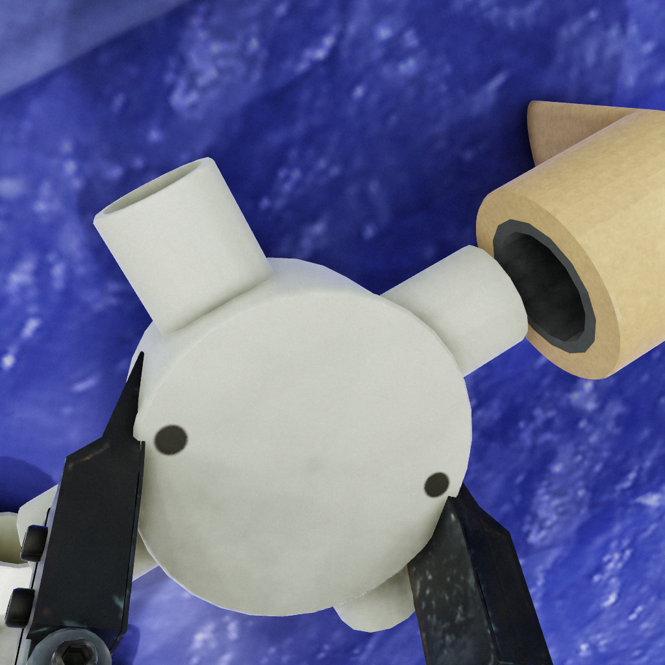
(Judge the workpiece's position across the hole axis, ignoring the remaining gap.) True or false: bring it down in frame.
True

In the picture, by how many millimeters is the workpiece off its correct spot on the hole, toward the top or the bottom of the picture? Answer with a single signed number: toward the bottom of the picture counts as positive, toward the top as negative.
-4.3 mm

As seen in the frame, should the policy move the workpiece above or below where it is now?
Below

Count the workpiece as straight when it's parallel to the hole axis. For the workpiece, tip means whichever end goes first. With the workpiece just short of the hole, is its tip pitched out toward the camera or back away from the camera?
Out toward the camera

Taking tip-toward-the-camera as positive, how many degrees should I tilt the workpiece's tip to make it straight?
-2 degrees

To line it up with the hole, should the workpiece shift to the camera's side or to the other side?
the camera's side
